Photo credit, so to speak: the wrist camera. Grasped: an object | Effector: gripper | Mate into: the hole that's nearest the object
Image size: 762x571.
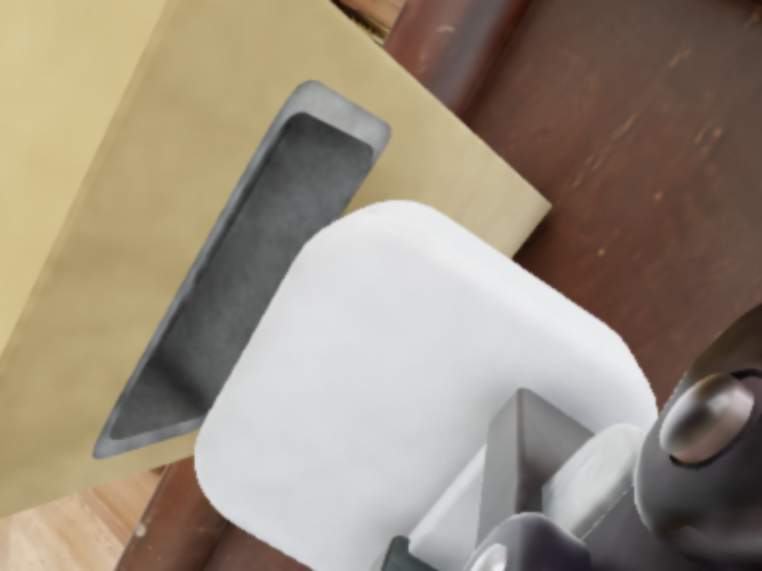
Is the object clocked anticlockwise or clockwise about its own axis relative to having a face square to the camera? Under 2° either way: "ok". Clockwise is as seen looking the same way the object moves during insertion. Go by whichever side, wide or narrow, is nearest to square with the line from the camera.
Anticlockwise
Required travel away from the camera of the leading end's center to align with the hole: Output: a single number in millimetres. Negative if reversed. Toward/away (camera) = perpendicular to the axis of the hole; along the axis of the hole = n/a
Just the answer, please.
3.7
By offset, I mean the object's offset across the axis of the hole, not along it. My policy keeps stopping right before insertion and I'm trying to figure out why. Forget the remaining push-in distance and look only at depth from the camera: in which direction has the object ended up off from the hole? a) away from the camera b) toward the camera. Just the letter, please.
b
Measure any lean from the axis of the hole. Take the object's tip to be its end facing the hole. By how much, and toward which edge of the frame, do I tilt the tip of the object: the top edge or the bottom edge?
11° toward the top edge
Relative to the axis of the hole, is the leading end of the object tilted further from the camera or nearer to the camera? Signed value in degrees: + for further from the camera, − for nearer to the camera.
-16
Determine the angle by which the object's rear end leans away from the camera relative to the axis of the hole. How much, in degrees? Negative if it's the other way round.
16
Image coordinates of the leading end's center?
[266, 328]
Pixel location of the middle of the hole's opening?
[238, 295]
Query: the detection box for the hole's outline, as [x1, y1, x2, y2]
[95, 103, 378, 445]
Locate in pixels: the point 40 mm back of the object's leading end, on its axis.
[469, 463]
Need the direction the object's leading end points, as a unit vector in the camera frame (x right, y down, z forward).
[-0.83, -0.56, -0.05]
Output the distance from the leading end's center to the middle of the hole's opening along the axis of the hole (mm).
9.9 mm
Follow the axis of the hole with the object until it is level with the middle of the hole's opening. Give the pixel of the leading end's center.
[227, 290]
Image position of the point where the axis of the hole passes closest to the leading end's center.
[276, 332]
